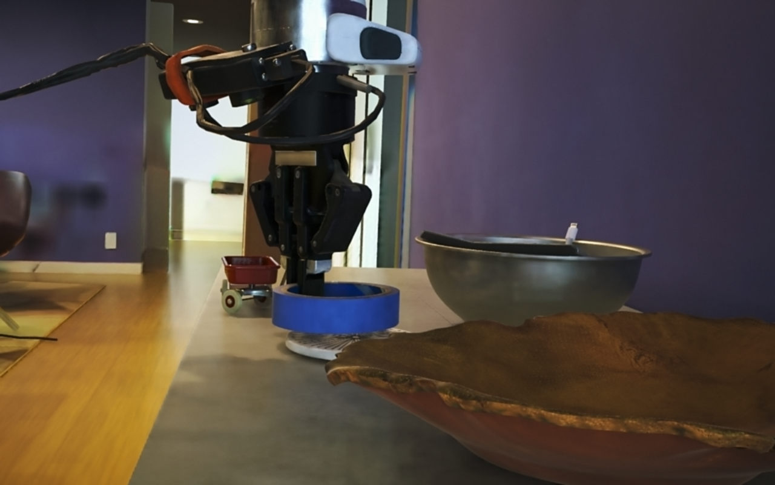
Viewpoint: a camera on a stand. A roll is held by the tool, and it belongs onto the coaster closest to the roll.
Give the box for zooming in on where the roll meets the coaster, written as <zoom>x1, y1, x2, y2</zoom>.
<zoom>210, 160, 510, 460</zoom>
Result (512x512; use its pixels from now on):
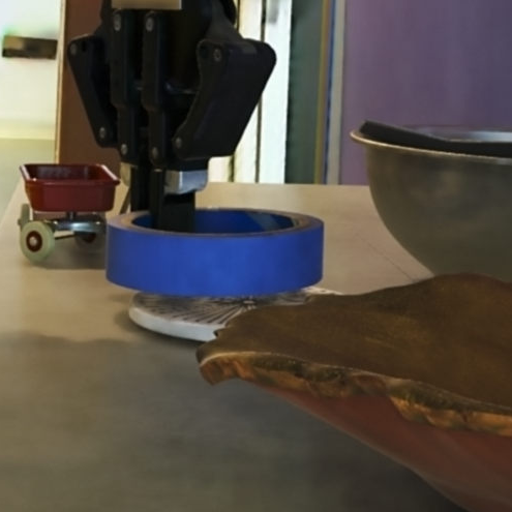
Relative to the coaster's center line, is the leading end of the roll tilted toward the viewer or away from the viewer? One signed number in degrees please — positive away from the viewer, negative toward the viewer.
0
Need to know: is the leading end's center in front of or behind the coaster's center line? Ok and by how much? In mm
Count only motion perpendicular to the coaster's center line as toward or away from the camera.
Unclear from this view: somewhere between 0.0 mm and 10.0 mm behind. A closer look or another angle would help.
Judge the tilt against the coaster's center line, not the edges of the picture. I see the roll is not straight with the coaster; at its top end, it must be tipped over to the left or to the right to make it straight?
It must be tipped to the right.
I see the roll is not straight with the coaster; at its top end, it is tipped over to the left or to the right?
It is tipped to the left.
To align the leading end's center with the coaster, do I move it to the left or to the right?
right
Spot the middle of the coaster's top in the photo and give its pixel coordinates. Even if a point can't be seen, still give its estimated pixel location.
(249, 302)
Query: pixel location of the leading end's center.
(215, 275)
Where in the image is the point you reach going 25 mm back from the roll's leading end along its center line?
(215, 219)
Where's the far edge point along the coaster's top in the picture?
(249, 280)
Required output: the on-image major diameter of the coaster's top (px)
238 px
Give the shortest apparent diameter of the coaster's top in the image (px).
48 px
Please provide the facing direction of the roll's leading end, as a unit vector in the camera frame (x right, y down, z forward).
[-0.01, 1.00, 0.08]
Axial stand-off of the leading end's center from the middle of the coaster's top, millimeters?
9.8 mm
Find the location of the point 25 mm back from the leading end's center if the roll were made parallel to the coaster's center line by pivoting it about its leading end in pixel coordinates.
(217, 219)
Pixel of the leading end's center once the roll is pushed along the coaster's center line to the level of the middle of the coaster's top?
(214, 297)
